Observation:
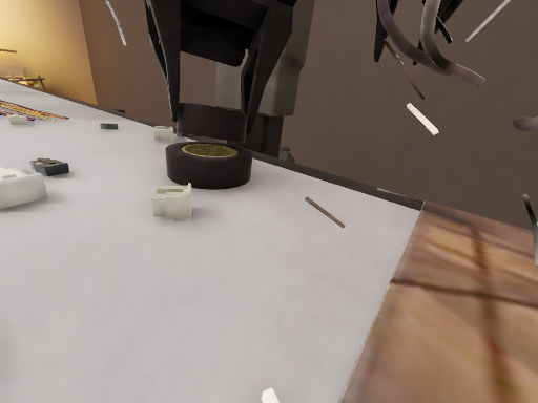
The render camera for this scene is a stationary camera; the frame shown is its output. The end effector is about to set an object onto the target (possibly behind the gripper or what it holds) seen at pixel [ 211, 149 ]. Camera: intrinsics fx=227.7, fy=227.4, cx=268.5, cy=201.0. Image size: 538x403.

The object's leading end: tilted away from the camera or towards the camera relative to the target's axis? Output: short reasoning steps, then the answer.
If it were straight, the object would be seen about 80° from end-on
It's seen about 90° from end-on
Its tail end leans 90 - 80 = 10° away from the camera, so its leading end points towards the camera
Answer: Towards

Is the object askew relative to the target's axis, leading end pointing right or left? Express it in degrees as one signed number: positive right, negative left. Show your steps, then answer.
Leading end at (211, 138)
10 mm back along its center line: (213, 123)
If it were straight, that would be at (212, 123)
The difference has a component of 1.1 px right
At about 1.44 px/mm, that's 1.1 / 1.44 = 0.8 mm
Its tail end leans asin(0.8 / 10) = 5° that way, so its leading end points left
Answer: -5
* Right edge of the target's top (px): (252, 152)
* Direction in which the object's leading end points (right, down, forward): [-0.15, 0.96, 0.23]
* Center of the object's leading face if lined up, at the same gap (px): (211, 138)
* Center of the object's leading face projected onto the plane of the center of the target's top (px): (211, 148)
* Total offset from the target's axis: 3.3 mm
